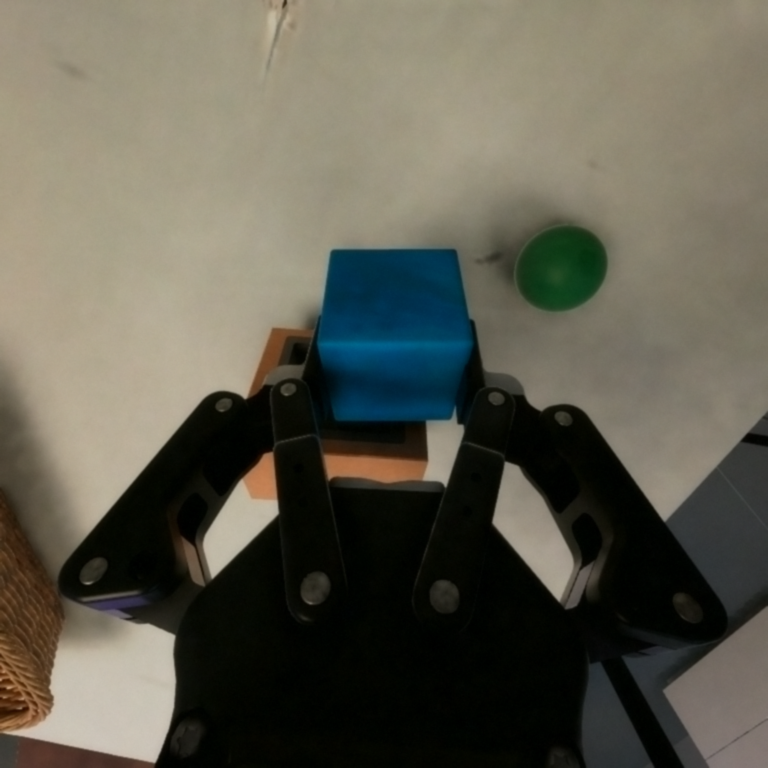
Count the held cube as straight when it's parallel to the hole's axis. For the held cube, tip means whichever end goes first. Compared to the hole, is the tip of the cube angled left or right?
Right.

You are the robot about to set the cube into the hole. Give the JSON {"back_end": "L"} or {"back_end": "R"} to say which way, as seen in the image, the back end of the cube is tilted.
{"back_end": "L"}

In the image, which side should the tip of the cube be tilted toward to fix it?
Left

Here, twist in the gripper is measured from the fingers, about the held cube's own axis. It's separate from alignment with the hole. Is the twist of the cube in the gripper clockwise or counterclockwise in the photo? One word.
counterclockwise

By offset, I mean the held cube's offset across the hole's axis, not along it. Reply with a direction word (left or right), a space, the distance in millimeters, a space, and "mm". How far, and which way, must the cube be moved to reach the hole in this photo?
left 25 mm

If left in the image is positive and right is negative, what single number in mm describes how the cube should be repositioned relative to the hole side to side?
+25 mm

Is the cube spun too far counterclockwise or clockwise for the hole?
Counterclockwise

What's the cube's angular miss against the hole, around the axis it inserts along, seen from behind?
2 degrees counterclockwise

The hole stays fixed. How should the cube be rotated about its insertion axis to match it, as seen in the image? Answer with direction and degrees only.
clockwise 2 degrees

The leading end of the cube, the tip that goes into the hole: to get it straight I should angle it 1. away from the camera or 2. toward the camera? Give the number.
2

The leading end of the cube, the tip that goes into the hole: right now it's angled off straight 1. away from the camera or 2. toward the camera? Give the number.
1

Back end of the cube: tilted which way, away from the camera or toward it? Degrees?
Toward the camera, 6°
